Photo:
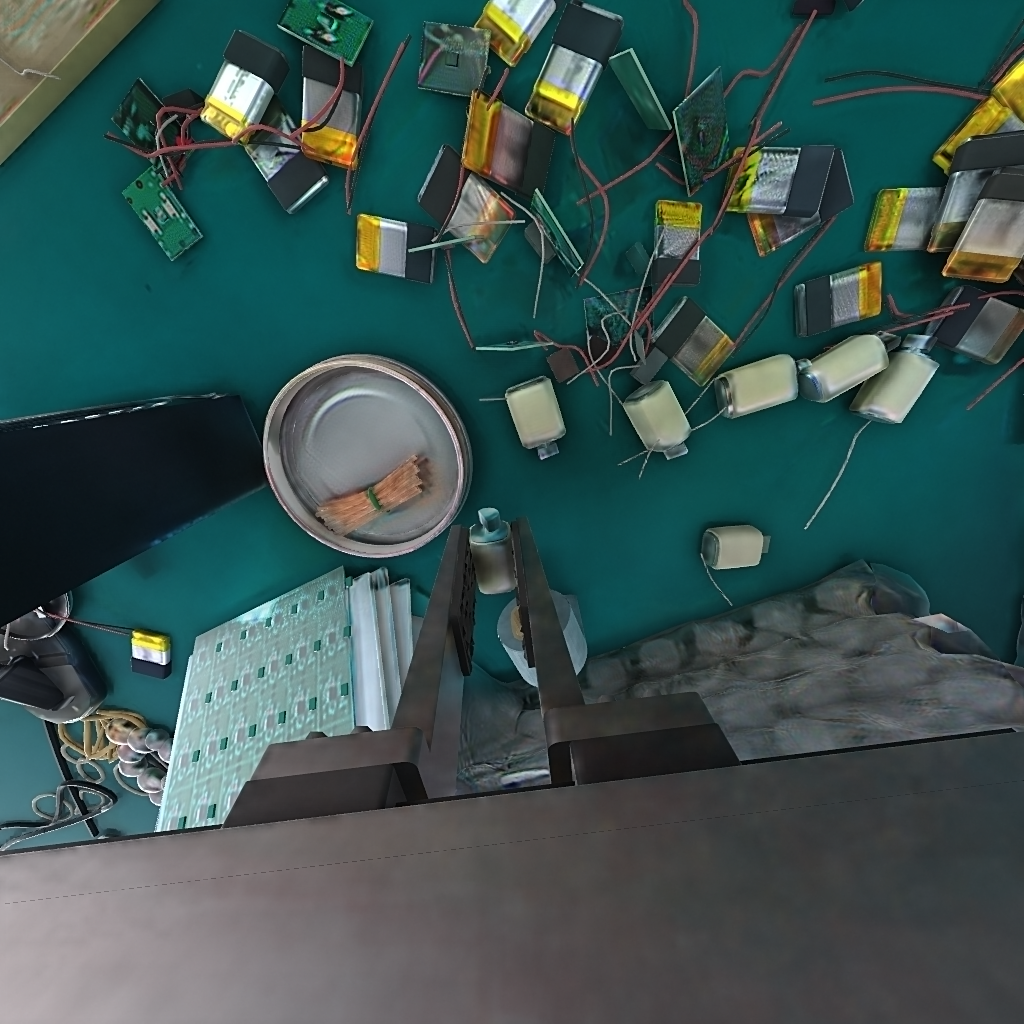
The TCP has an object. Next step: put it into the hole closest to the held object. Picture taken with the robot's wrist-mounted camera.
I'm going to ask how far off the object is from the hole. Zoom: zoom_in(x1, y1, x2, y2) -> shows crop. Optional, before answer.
zoom_in(420, 450, 620, 650)
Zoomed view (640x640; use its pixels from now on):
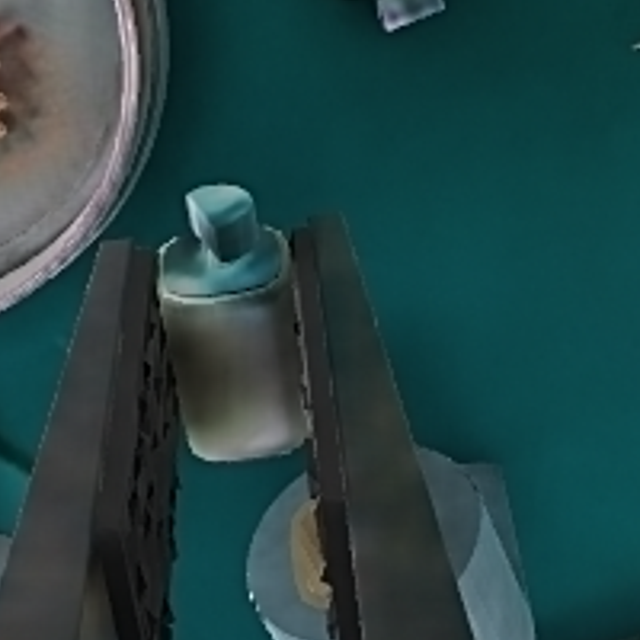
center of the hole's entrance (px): x=361, y=537
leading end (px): x=250, y=426
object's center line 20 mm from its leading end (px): x=228, y=297
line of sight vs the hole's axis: 44 deg
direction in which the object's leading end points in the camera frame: [0.11, 0.85, 0.52]
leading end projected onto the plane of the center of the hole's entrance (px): x=311, y=537
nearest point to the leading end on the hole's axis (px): x=302, y=424
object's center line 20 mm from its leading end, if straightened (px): x=186, y=309

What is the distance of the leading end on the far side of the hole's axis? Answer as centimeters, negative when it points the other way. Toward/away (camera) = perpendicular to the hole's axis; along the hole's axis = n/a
0.43

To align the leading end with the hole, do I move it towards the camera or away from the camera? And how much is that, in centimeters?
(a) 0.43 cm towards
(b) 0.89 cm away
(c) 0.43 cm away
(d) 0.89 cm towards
a

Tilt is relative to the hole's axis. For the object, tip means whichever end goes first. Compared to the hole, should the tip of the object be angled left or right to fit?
Right.

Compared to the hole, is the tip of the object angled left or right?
Left.
